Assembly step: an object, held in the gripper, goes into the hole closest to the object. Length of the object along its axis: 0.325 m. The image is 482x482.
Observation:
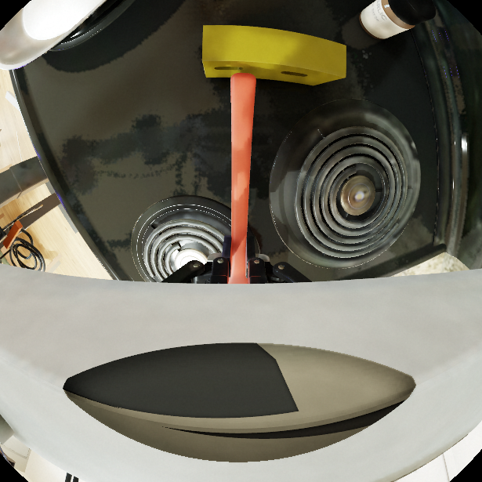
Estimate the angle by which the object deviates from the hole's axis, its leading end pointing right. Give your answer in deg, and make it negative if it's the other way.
+1
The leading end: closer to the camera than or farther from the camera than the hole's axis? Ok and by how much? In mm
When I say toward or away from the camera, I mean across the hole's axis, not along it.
Unclear from this view: somewhere between 11.0 mm closer and 4.0 mm farther. A closer look or another angle would help.
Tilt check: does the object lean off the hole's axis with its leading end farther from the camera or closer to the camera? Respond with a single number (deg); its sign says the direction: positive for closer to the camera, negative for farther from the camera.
-3
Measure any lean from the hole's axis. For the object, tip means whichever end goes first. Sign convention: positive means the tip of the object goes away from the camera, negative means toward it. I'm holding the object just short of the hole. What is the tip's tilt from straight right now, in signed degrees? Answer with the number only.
3
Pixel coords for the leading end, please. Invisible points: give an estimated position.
[243, 73]
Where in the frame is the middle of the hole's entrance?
[228, 68]
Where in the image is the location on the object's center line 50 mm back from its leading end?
[241, 131]
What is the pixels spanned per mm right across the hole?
1.2
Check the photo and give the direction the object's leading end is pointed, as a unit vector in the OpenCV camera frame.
[0.03, -0.88, -0.47]
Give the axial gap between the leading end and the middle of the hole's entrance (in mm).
5.6 mm
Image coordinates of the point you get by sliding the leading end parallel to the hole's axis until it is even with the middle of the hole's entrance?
[243, 67]
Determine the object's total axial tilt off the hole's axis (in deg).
3 degrees
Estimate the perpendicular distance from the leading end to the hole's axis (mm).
12.7 mm
